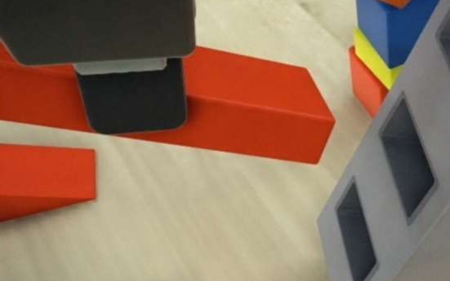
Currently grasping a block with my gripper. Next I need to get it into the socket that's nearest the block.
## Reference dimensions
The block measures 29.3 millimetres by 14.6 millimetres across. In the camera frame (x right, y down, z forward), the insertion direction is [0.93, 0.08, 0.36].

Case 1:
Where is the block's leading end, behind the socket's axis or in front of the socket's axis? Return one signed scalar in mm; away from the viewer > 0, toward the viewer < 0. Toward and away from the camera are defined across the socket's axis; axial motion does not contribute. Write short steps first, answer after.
Leading end at (312, 114), socket at (405, 156)
Gap along the axis ≈ 27.2 mm
Pushed straight in, it lands at (400, 124)
Its miss has a component of 9.0 px away from the viewer
Scale that way ≈ 1.68 px/mm
Offset = 9.0 / 1.68 = 5.4 mm
Answer: 5.4

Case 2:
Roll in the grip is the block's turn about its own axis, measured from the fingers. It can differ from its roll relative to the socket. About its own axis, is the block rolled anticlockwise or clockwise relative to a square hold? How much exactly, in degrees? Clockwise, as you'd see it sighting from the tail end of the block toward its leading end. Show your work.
Across its leading end, its midline runs from (304, 136) to (322, 92)
Square in the fingers, that would run from (302, 132) to (323, 96)
So it's rolled about 15° anticlockwise
Answer: anticlockwise, 15°

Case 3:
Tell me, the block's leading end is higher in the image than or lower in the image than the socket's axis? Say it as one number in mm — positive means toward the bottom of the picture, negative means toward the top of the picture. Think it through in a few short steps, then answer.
Leading end at (312, 114), socket at (405, 156)
Gap along the axis ≈ 27.2 mm
Pushed straight in, it lands at (400, 124)
Its miss has a component of 31.7 px toward the top of the picture
Scale that way ≈ 3.48 px/mm
Offset = 31.7 / 3.48 = 9.1 mm
Answer: -9.1

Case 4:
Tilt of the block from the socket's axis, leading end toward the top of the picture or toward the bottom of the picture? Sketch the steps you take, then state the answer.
Leading end at (312, 114)
50 mm back along its center line: (128, 82)
If it were straight, that would be at (126, 94)
The difference has a component of 12.1 px toward the top of the picture
At about 4.04 px/mm, that's 12.1 / 4.04 = 3.0 mm
Its tail end leans asin(3.0 / 50) = 3° that way, so its leading end points toward the bottom of the picture
Answer: down

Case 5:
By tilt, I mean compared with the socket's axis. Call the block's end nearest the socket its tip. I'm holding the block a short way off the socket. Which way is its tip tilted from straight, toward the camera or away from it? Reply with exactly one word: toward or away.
away

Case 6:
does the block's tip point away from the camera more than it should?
yes

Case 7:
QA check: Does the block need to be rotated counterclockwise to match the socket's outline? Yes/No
No

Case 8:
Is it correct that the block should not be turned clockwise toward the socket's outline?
No

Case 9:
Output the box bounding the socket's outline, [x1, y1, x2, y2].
[380, 96, 435, 219]

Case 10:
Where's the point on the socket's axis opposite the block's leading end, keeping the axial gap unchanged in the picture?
(316, 148)

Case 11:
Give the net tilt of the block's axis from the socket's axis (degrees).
4°
